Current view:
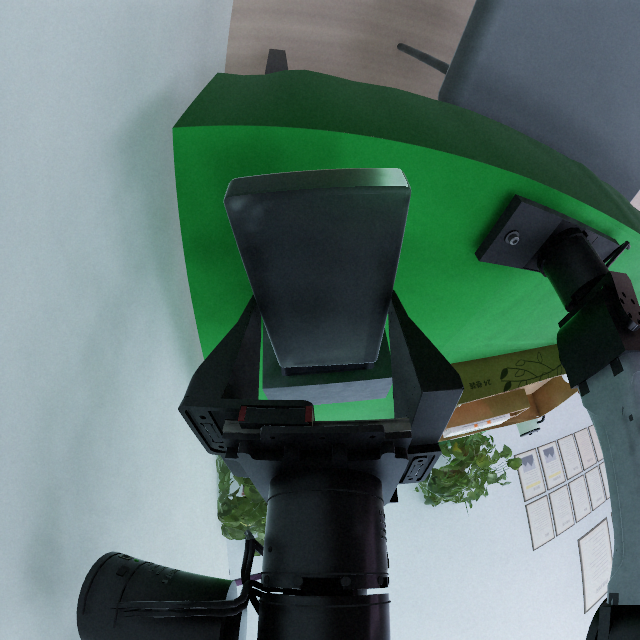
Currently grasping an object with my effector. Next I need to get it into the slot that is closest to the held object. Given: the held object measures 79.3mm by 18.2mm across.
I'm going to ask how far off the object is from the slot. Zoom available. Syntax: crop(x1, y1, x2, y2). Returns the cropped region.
crop(160, 120, 450, 410)
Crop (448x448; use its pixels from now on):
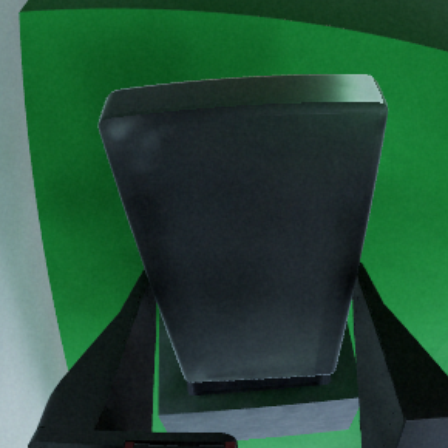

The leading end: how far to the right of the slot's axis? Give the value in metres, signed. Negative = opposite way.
0.0005

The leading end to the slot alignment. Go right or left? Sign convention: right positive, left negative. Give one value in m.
-0.0005

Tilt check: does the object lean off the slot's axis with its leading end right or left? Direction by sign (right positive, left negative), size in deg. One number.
1.3

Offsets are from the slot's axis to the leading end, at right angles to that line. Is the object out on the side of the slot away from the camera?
No

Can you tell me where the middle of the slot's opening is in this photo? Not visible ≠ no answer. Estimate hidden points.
(258, 374)

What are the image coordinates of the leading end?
(259, 365)

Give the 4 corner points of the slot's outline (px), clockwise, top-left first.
(187, 364), (326, 352), (331, 383), (187, 396)

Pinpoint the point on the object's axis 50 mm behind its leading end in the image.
(256, 314)

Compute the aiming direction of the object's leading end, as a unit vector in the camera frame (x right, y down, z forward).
[0.05, 0.55, 0.84]

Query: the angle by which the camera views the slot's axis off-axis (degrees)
25.7°

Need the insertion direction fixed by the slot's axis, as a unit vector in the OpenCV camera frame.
[0.03, 0.55, 0.84]

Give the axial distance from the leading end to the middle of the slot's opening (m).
0.0180 m

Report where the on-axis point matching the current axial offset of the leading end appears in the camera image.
(258, 359)

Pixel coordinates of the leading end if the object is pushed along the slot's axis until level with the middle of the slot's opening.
(259, 379)
